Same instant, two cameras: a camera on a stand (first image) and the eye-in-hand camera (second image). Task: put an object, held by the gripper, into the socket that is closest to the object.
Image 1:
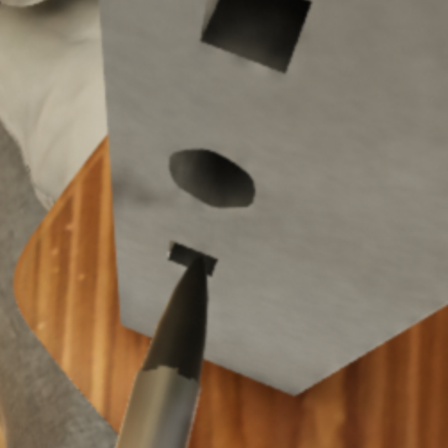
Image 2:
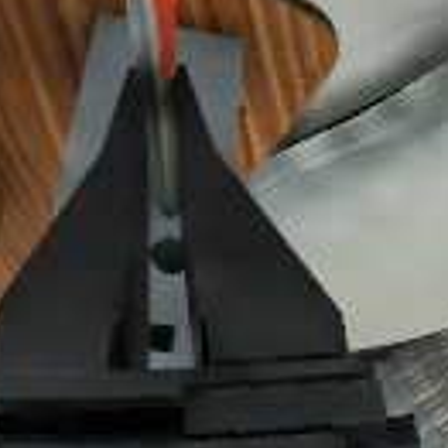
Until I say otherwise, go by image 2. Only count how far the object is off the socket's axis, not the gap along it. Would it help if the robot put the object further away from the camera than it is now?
No

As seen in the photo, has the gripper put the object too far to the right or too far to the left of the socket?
It has put it too far to the left.

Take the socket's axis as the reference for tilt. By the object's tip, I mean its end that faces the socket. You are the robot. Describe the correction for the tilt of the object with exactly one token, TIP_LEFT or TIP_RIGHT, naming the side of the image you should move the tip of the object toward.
TIP_LEFT

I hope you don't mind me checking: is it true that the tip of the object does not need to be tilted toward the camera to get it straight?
No

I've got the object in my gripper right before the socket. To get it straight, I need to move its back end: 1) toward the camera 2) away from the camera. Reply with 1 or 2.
2
